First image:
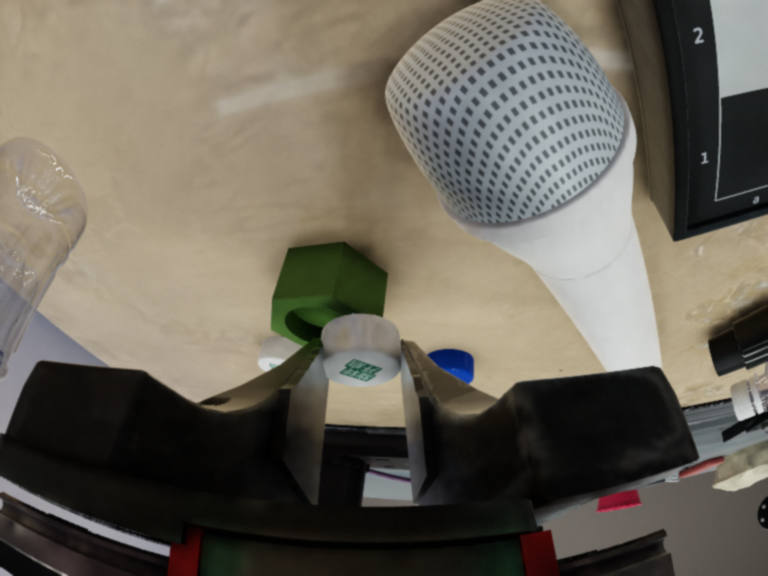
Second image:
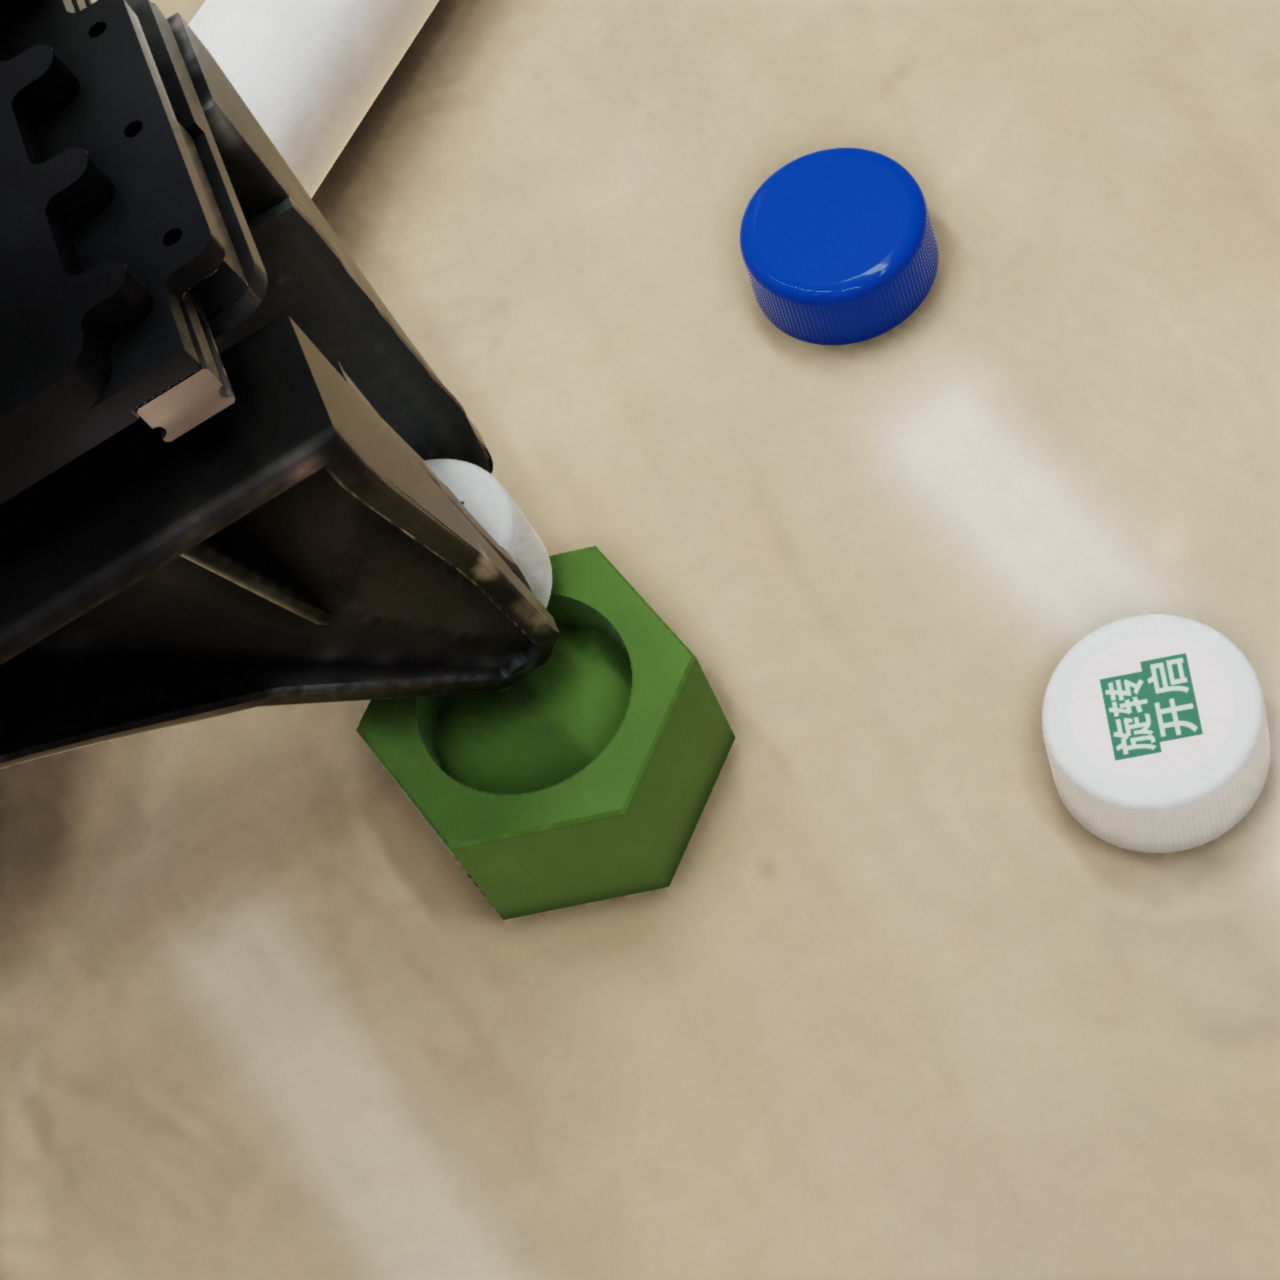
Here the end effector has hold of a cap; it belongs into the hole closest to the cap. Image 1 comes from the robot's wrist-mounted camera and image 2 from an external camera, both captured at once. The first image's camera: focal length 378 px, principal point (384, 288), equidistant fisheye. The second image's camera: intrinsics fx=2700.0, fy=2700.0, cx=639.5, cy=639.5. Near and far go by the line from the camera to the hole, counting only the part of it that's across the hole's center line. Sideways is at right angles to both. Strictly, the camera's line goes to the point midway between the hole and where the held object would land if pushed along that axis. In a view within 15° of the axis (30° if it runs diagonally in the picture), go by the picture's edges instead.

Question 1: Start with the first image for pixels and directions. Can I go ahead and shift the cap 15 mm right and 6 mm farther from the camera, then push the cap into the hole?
No. That move goes the wrong way. Tilt the cap's rear end 7° left and 5° farther from the camera, pivoting on its leading end. Shift the cap 15 mm left and 6 mm farther from the camera. Then slide it straight in.
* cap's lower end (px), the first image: (360, 335)
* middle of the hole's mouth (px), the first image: (322, 328)
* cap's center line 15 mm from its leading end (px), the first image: (360, 370)
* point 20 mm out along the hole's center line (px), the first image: (313, 373)
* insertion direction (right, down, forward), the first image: [0.10, -0.80, 0.59]
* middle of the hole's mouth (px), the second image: (523, 692)
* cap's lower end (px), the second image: (454, 602)
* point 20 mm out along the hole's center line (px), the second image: (480, 624)
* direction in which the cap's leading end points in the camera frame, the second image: [0.34, 0.54, 0.77]
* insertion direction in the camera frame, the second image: [0.25, 0.47, 0.85]
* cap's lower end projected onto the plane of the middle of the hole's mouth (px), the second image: (462, 614)
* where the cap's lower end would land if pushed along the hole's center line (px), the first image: (361, 327)
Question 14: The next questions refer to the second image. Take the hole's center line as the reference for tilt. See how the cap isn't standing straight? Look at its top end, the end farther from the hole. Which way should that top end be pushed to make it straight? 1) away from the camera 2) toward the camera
2
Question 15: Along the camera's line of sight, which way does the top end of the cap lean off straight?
Away from the camera
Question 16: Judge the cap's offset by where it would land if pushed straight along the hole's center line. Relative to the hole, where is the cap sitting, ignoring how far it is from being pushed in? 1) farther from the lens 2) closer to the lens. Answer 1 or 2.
1
